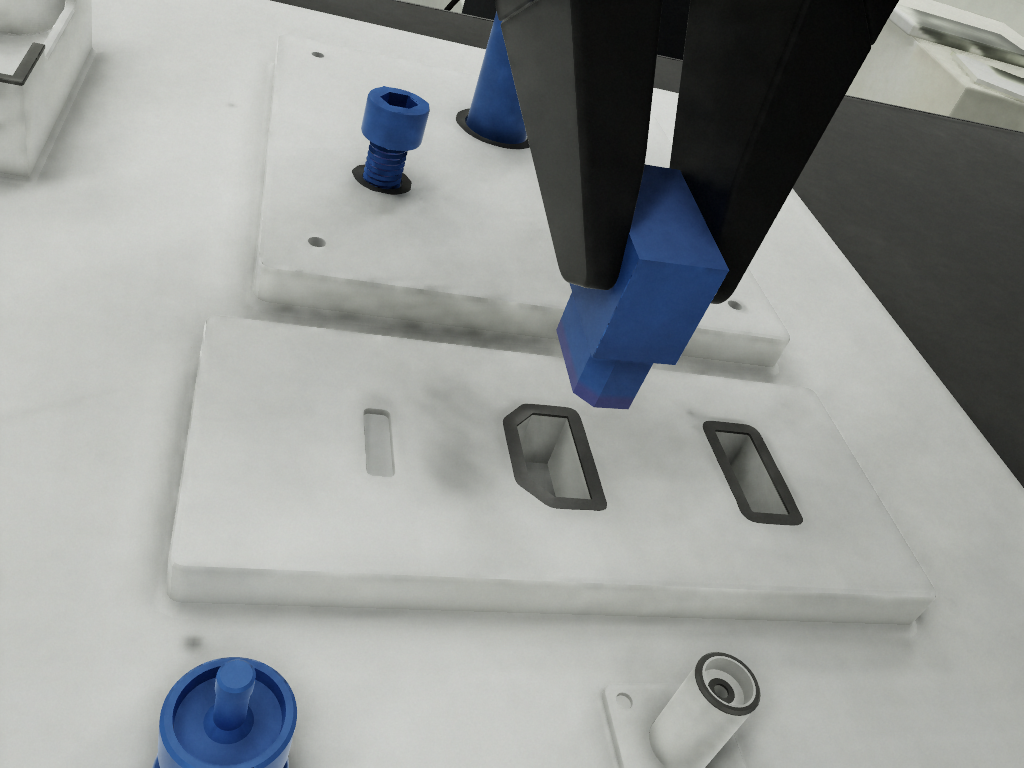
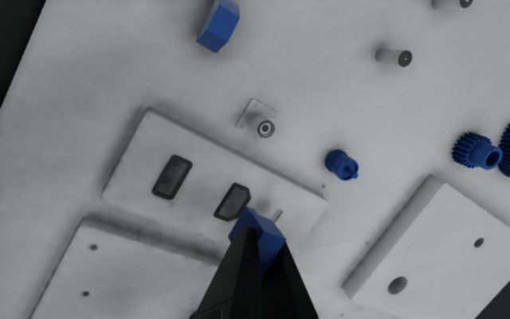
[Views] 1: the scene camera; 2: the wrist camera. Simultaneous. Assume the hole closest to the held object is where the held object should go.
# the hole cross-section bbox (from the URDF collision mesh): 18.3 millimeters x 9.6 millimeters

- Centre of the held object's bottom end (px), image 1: (589,362)
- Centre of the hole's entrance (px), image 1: (551,453)
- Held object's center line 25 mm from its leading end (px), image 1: (653,225)
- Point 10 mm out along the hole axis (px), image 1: (571,408)
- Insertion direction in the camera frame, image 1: [-0.28, 0.74, 0.61]
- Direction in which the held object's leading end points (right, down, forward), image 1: [-0.27, 0.68, 0.68]
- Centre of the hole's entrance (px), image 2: (234,203)
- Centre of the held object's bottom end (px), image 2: (243,223)
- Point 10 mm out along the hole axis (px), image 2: (238,213)
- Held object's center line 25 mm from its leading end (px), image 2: (261,253)
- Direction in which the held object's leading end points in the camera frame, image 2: [-0.33, -0.32, 0.89]
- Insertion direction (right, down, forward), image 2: [-0.27, -0.39, 0.88]
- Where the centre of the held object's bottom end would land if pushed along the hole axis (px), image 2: (234,203)
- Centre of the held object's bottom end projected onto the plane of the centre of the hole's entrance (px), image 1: (549,454)
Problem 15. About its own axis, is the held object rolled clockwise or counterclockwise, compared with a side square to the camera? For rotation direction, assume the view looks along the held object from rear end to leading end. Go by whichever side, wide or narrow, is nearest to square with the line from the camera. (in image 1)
Counterclockwise
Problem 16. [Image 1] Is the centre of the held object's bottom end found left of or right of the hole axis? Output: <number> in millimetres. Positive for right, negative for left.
0
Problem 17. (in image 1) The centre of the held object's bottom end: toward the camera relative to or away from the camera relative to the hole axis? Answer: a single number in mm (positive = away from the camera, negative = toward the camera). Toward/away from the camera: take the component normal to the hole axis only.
0
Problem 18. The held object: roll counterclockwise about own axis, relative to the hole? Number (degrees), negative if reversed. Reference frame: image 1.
-0.2
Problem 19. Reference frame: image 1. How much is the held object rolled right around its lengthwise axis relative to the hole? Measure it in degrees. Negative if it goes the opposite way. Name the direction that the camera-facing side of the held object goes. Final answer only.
-0.2
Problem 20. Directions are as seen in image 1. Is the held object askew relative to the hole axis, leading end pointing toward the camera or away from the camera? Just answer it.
Away
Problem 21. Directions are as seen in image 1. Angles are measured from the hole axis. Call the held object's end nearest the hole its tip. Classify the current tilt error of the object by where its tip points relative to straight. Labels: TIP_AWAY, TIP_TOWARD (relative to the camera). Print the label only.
TIP_AWAY
